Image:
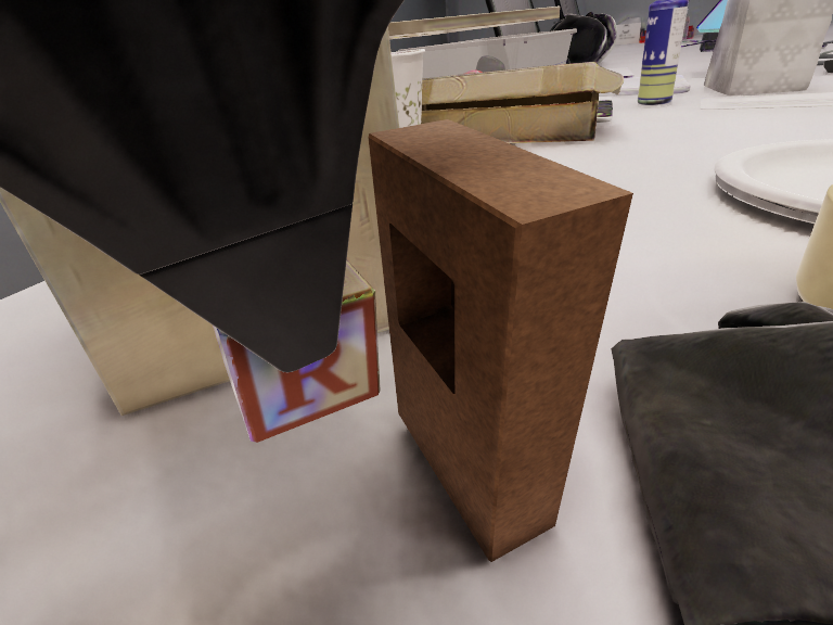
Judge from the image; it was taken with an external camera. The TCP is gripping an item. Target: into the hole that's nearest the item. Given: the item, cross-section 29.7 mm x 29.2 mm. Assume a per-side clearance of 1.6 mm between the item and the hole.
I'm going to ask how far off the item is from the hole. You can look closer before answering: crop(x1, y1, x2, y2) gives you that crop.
crop(160, 80, 580, 500)
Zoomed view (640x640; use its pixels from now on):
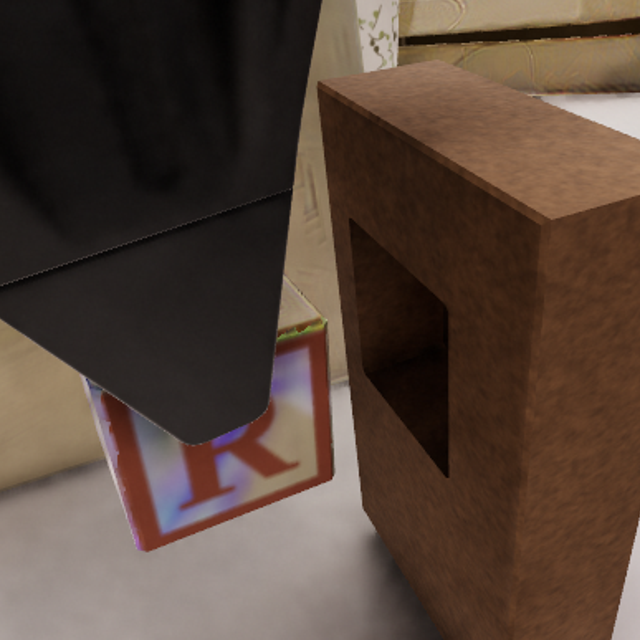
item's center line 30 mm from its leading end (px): (94, 414)
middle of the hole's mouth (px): (397, 345)
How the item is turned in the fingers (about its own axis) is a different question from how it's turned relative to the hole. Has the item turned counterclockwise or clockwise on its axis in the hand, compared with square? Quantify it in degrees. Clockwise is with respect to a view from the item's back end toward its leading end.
0°
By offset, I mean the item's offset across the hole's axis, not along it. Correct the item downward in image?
Yes
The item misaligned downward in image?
No
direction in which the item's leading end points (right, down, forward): [0.87, -0.27, 0.41]
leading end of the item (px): (293, 354)
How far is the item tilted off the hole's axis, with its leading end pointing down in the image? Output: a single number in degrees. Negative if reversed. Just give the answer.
1
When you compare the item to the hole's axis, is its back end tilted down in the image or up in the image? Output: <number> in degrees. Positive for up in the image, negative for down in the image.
1
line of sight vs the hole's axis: 70°
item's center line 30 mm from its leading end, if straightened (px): (95, 417)
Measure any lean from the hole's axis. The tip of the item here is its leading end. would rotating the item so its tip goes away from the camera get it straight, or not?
no
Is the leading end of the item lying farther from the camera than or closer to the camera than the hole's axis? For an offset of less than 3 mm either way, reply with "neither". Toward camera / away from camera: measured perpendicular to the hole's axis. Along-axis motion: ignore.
neither
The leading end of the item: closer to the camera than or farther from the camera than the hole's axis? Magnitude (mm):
farther, 2.1 mm
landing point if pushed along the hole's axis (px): (386, 325)
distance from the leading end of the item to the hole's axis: 4.2 mm
